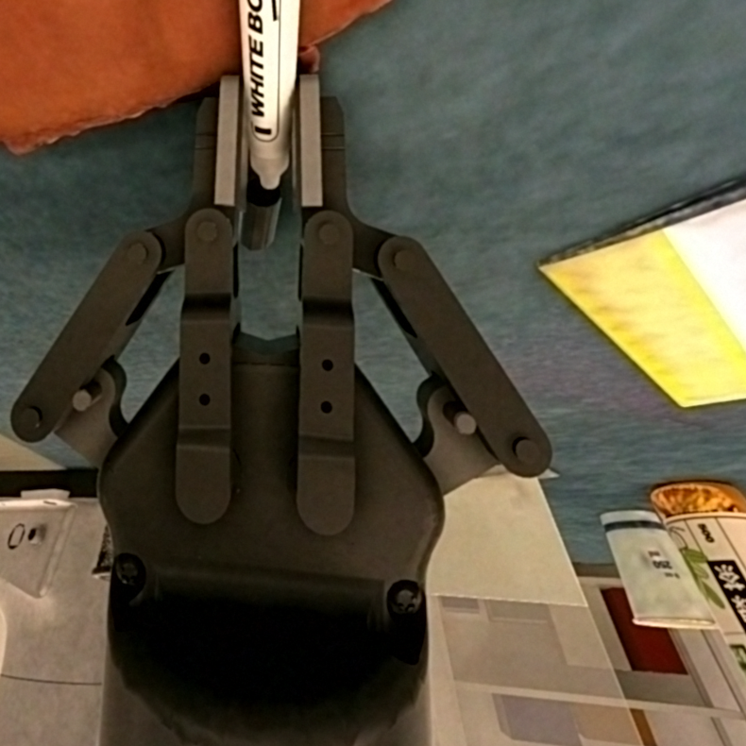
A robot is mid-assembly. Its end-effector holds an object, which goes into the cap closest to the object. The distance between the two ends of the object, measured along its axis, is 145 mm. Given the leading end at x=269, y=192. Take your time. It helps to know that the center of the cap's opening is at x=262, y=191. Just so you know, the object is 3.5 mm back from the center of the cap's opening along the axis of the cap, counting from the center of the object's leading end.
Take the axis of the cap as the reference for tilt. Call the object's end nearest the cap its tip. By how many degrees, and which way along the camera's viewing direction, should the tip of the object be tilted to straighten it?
2° toward the camera
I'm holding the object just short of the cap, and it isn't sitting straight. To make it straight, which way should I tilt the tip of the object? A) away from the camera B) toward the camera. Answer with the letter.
B
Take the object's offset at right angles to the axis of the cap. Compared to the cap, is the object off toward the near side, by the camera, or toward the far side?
Toward the near side, 2 mm.
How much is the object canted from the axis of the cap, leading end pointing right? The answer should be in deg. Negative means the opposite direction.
6
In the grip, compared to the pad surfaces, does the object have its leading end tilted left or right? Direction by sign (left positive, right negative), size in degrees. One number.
1
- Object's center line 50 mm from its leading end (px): x=269, y=83
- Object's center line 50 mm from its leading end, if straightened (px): x=289, y=82
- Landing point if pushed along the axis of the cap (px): x=268, y=198
